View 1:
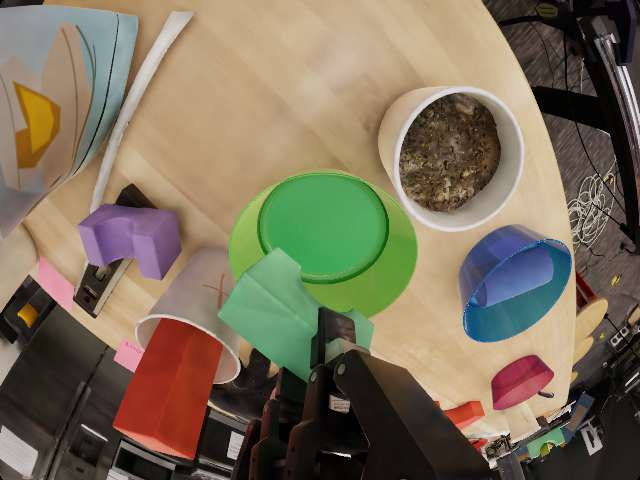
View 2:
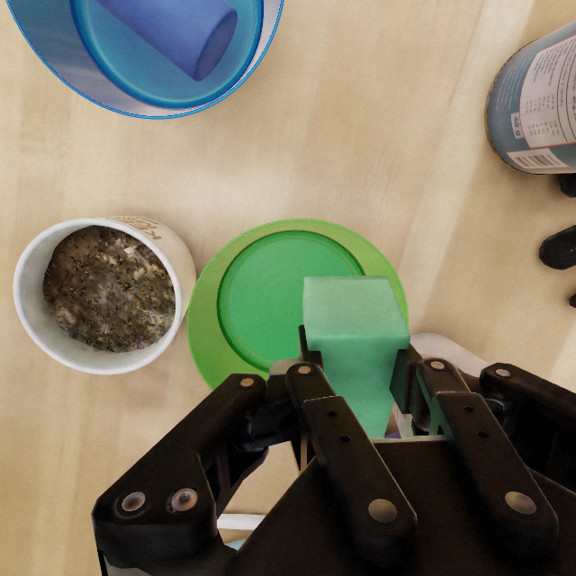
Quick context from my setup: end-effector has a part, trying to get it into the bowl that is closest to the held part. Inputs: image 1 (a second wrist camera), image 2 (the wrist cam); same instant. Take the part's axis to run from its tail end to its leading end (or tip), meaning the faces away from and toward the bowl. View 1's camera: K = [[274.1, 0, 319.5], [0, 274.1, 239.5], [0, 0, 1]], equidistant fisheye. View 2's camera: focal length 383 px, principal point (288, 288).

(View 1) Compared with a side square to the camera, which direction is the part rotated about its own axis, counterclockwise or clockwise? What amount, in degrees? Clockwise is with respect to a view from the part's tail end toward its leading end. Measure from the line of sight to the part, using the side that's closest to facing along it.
8 deg clockwise

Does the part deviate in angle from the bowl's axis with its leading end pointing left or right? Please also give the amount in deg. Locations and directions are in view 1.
17 deg right

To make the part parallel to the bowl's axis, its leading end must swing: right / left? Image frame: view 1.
Left

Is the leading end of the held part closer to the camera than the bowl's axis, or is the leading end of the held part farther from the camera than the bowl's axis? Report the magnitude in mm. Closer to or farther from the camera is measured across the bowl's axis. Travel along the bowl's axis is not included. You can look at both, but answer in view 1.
17.6 mm farther

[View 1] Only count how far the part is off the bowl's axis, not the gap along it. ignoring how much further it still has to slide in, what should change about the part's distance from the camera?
make it closer

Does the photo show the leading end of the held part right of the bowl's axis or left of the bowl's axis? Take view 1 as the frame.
Left

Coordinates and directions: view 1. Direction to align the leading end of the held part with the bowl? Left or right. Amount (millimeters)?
7.4 mm right

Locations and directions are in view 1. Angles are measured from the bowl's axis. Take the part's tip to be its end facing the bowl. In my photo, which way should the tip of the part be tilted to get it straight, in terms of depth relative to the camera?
Toward the camera

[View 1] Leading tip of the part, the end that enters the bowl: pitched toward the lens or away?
Away
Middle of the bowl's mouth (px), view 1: (323, 267)
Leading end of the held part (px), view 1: (310, 305)
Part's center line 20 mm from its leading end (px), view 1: (298, 323)
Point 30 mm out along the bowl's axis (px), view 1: (323, 301)
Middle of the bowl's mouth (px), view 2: (298, 331)
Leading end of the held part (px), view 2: (339, 336)
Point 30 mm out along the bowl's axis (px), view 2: (303, 355)
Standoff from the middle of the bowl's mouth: 16.0 mm
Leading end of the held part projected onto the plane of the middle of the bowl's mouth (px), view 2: (333, 324)
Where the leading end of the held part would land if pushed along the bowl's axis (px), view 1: (311, 288)
